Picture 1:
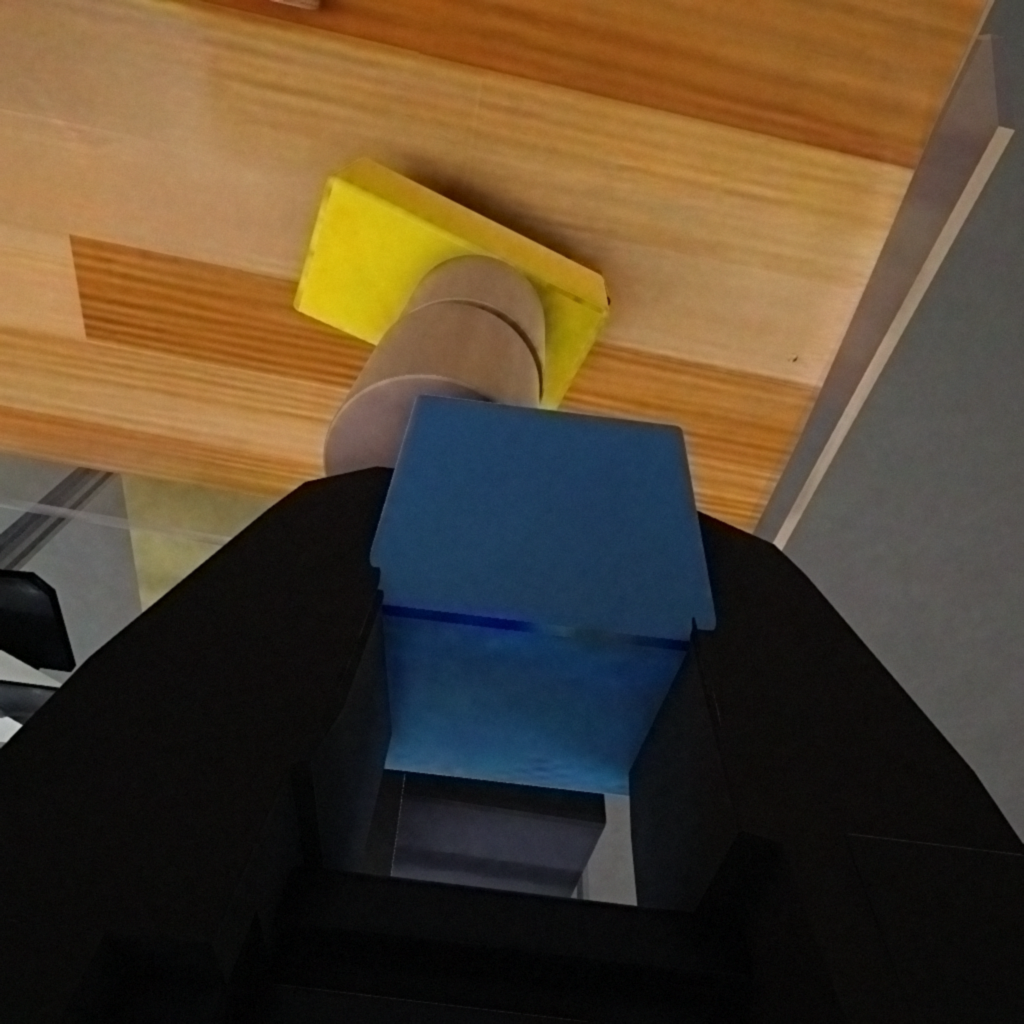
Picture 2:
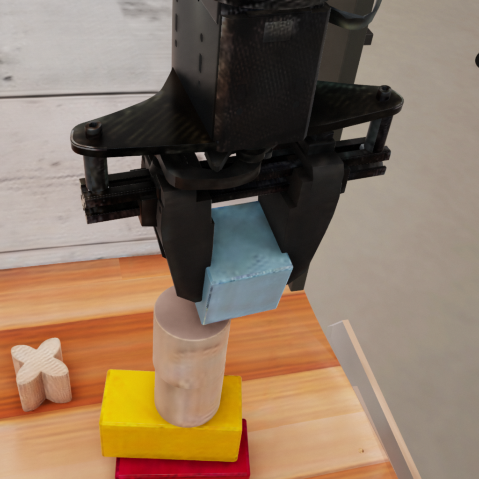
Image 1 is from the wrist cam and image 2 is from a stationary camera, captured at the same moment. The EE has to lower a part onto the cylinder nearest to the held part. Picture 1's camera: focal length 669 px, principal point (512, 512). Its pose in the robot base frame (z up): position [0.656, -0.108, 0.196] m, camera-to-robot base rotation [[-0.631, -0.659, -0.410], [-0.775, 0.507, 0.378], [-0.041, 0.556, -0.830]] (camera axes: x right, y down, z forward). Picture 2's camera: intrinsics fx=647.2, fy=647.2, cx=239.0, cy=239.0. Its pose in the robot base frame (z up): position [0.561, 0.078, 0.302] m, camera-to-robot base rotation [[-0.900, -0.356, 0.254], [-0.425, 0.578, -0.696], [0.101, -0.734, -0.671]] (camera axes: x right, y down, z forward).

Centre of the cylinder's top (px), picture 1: (429, 477)
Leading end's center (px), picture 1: (533, 505)
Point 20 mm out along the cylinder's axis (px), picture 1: (403, 570)
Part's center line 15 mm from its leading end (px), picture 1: (525, 602)
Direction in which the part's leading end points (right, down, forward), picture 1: [0.08, -0.71, 0.70]
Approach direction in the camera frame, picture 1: [0.04, -0.56, 0.83]
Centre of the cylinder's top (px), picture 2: (192, 309)
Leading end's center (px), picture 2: (227, 283)
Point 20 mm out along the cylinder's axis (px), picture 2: (195, 272)
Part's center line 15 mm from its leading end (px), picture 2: (233, 260)
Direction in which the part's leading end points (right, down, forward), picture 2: [-0.15, 0.59, 0.80]
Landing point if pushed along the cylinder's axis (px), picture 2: (225, 297)
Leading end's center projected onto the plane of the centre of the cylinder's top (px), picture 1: (534, 472)
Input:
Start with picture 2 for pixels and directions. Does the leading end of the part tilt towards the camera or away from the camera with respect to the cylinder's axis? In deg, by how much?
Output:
11 deg away
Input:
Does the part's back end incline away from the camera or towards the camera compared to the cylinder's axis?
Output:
Towards
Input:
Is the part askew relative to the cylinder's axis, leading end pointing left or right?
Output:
Left
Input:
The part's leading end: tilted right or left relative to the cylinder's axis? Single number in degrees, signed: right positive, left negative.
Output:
-3
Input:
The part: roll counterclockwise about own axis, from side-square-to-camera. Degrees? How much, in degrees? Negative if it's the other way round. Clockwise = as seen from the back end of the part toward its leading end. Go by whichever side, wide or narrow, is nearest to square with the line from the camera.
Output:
29
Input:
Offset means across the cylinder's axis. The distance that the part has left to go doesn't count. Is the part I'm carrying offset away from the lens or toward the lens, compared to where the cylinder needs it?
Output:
It's offset away from the lens.
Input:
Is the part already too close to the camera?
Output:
No
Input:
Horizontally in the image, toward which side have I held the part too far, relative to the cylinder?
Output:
The right.
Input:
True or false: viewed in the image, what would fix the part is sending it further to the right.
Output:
False
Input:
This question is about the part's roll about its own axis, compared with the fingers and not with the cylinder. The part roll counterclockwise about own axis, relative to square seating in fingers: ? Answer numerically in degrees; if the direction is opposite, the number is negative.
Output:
-1
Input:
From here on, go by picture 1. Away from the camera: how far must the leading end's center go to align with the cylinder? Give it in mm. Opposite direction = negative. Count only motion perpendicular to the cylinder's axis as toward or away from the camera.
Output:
3.3
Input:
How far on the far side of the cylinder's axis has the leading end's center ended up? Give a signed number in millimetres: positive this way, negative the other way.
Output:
-3.3
